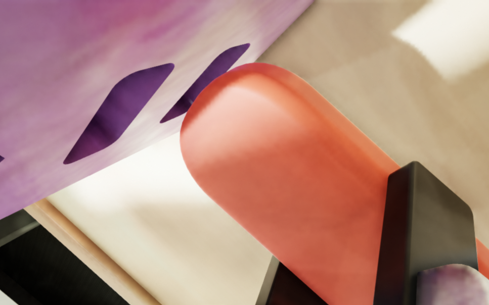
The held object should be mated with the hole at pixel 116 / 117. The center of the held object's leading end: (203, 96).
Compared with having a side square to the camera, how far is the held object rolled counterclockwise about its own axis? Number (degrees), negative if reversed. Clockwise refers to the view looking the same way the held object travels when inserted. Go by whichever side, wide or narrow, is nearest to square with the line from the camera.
33
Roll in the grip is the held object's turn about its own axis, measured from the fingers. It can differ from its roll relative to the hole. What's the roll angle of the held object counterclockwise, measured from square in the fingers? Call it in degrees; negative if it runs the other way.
-11
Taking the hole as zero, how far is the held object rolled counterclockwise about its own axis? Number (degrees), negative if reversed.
-5
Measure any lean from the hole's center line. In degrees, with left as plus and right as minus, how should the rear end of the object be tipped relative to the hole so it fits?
+10°
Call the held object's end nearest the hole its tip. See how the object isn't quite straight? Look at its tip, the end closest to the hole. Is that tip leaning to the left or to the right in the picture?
Left
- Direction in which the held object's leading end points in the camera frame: [-0.73, -0.65, -0.22]
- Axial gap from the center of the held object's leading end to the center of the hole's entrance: 8 mm
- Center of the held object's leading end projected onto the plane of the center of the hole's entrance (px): (180, 67)
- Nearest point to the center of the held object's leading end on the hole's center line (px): (140, 144)
